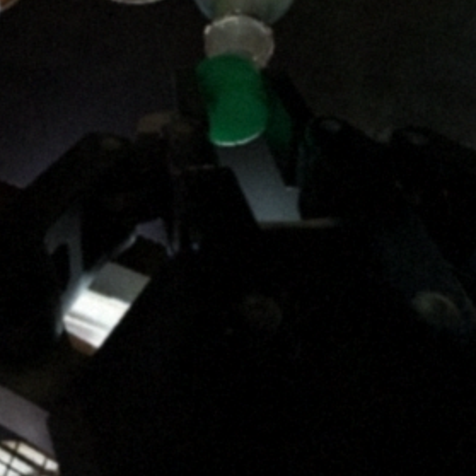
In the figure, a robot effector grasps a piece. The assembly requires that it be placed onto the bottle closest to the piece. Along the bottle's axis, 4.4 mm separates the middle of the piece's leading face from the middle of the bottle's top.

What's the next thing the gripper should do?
Tilt the piece's back end 12 deg to the left and 2 deg nearer to the camera, pivoting on its leading end. Shift the piece 3.7 mm to the right and 2.8 mm nearer to the camera. Then slide it straight on.

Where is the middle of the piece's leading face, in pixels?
(224, 81)

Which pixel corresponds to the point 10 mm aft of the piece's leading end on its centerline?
(228, 101)

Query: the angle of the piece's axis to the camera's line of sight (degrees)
41

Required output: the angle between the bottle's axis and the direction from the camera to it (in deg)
36

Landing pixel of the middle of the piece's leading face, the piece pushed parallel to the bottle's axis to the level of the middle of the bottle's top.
(225, 74)
